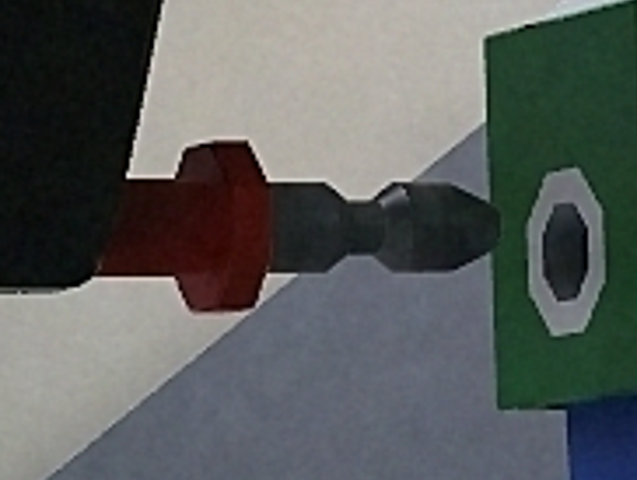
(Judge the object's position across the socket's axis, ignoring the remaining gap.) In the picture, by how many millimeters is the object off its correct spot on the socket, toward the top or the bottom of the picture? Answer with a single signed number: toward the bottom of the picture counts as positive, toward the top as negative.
-1.6 mm
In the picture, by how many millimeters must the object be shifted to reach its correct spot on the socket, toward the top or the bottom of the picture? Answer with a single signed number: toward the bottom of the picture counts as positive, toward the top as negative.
+1.6 mm
